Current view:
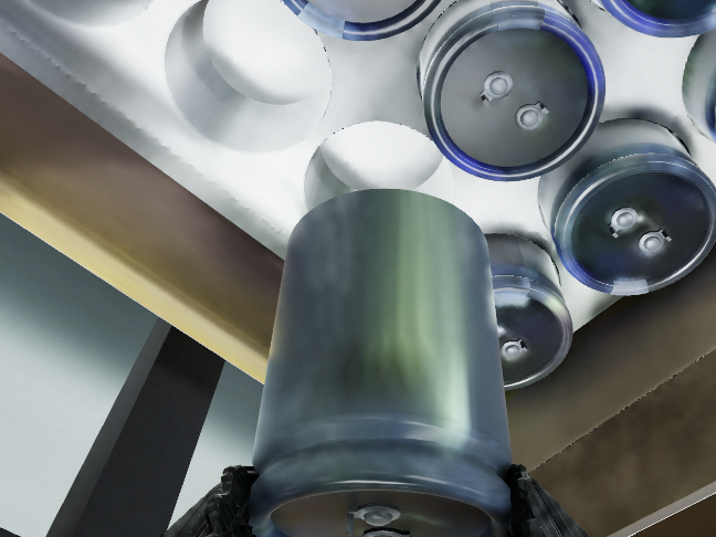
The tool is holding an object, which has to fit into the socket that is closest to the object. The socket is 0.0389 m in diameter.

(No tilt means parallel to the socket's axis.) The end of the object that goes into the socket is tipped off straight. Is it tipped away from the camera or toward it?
toward
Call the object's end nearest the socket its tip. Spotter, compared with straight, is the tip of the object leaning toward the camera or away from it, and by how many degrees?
Toward the camera, 16°
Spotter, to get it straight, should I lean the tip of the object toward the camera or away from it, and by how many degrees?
Away from the camera, 16°
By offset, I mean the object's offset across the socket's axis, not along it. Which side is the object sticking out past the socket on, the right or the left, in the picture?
right
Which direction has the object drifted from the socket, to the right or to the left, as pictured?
It has drifted to the right.
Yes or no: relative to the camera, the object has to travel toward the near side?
No
